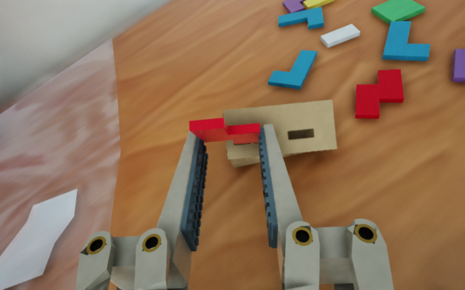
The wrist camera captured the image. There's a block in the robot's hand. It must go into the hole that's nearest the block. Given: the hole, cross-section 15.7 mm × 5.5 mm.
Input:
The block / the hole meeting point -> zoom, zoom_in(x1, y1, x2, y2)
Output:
zoom_in(200, 100, 300, 200)
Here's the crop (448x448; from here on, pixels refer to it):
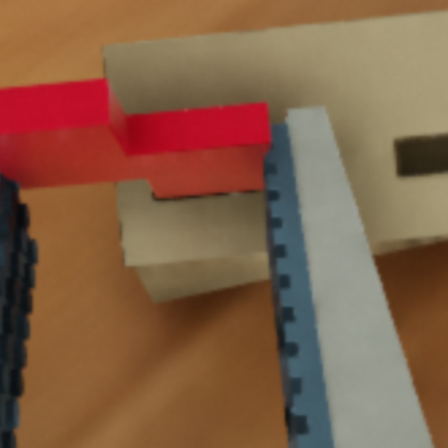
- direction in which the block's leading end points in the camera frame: [0.10, 0.15, 0.98]
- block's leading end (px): [210, 177]
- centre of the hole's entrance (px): [209, 176]
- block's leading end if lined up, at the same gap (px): [209, 176]
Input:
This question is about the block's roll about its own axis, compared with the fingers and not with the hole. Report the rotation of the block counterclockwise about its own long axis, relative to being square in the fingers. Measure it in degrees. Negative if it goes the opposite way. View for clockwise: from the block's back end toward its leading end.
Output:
0
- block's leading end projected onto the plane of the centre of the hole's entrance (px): [209, 177]
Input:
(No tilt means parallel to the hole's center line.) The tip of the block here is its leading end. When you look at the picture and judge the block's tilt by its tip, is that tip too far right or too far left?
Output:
The tip is too far right.
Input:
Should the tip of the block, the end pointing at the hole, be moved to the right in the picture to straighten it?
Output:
No
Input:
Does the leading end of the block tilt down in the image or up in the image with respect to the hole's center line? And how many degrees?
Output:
9° down
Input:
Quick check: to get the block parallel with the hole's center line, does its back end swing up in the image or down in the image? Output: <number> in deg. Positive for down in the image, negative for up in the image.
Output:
9
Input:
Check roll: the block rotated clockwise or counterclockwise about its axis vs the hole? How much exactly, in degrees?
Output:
1° clockwise
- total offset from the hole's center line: 0.01 cm
